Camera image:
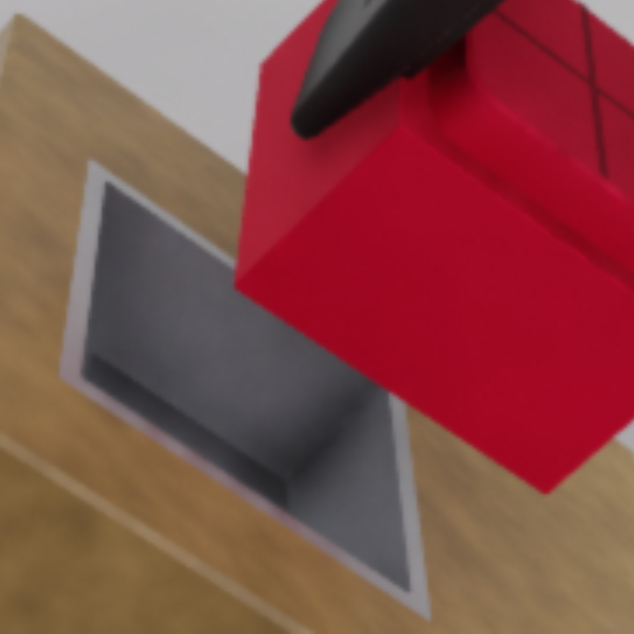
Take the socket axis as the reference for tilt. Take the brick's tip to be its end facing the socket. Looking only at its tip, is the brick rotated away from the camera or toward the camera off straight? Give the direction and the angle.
Away from the camera, 8°
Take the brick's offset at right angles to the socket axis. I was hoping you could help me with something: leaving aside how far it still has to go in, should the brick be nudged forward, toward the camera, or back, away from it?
forward
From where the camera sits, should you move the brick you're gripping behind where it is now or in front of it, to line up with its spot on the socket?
In front
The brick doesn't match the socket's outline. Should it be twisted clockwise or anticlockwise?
clockwise
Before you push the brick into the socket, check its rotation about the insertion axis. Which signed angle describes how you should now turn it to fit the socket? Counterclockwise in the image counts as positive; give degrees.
-2°
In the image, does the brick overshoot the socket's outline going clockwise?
No.
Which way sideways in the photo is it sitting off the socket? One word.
right
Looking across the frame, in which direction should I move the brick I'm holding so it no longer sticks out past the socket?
To the left.
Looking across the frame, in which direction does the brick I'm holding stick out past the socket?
To the right.
